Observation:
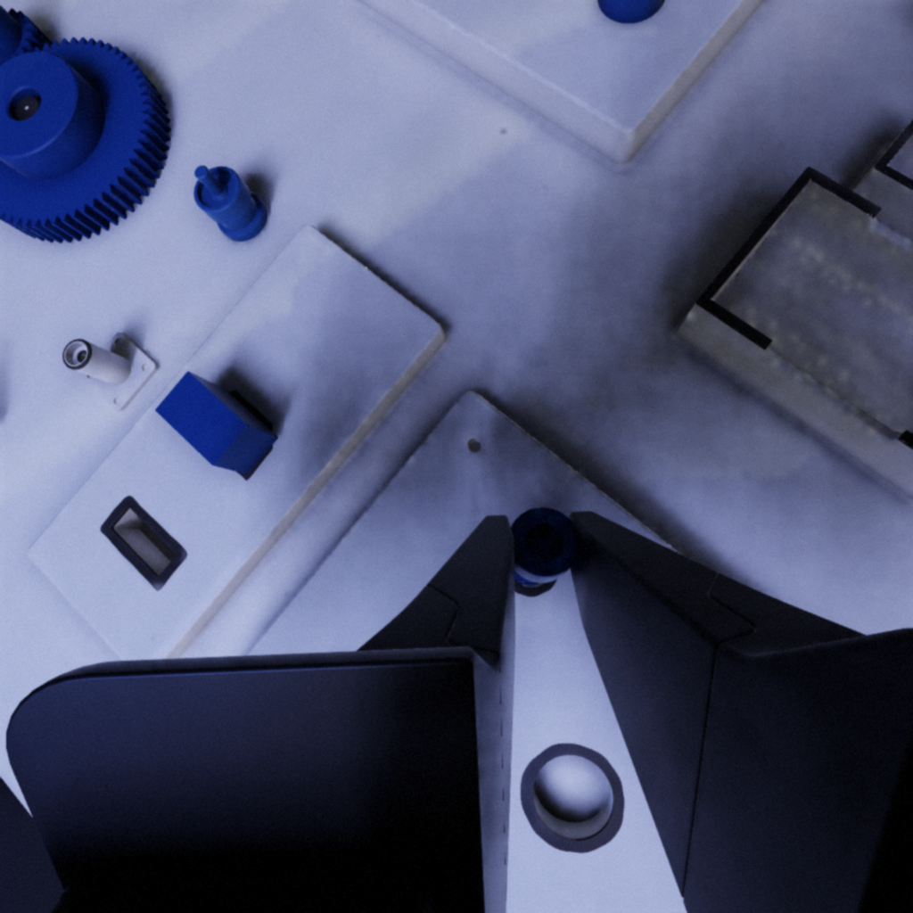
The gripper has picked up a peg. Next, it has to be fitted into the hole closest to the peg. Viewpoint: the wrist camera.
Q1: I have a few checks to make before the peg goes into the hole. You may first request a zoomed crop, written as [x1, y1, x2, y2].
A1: [480, 500, 580, 600]
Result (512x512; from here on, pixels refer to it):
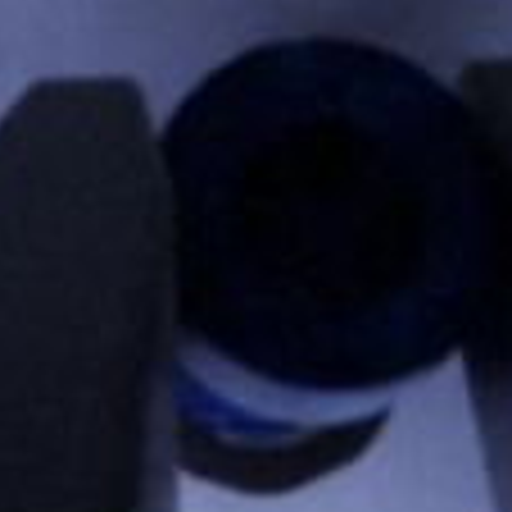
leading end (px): (251, 347)
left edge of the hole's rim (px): (163, 348)
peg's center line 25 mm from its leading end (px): (308, 241)
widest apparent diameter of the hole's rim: 200 px
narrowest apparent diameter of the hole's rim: 192 px
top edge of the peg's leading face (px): (248, 254)
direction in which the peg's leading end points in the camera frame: [0.04, 0.34, 0.94]
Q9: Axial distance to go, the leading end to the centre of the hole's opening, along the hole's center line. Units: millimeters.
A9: Hard to tell when looking along the axis: about 0 to 13 mm. A look from the side would settle it.
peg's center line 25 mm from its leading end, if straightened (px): (236, 379)
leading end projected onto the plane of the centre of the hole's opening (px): (252, 345)
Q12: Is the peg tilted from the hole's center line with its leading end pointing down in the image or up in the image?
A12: down
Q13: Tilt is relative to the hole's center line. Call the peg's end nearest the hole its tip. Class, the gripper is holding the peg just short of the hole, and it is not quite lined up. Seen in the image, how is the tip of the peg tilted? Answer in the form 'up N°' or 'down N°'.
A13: down 11.2°
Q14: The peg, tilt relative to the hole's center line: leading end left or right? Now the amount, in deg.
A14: left, 6.1 degrees
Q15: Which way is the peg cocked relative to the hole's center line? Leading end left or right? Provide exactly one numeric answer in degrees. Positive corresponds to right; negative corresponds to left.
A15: -6.1
